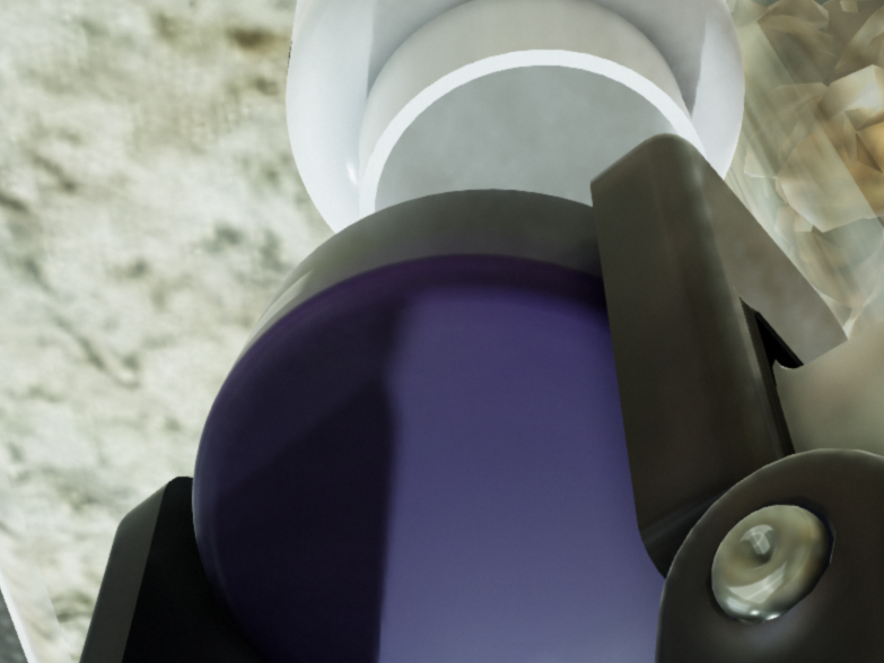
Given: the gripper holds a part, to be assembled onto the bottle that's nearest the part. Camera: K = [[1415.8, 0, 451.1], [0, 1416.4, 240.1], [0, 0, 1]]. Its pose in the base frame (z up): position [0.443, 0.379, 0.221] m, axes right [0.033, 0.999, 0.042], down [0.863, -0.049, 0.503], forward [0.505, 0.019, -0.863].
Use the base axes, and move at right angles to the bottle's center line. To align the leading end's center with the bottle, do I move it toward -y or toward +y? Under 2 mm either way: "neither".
+y
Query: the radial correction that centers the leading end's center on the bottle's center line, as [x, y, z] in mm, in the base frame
[-0.3, 5.9, 0.0]
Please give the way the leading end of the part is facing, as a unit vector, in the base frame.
[0.15, 0.14, -0.98]
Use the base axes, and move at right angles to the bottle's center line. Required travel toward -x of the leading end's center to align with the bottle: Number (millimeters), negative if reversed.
0.3
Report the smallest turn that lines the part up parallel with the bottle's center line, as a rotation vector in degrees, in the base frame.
[-8, 8, 0]
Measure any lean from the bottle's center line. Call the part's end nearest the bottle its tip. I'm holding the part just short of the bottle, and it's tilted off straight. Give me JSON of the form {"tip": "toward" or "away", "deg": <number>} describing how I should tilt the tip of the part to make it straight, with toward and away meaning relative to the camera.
{"tip": "toward", "deg": 9}
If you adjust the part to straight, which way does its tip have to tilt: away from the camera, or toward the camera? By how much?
Toward the camera, 9 degrees
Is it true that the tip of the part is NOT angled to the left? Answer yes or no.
yes
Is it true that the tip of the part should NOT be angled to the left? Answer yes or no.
no
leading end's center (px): (497, 433)
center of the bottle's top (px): (535, 214)
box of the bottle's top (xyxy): [360, 49, 712, 360]
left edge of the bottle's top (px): (359, 241)
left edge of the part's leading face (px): (244, 455)
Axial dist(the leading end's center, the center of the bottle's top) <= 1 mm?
no
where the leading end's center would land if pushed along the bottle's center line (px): (473, 220)
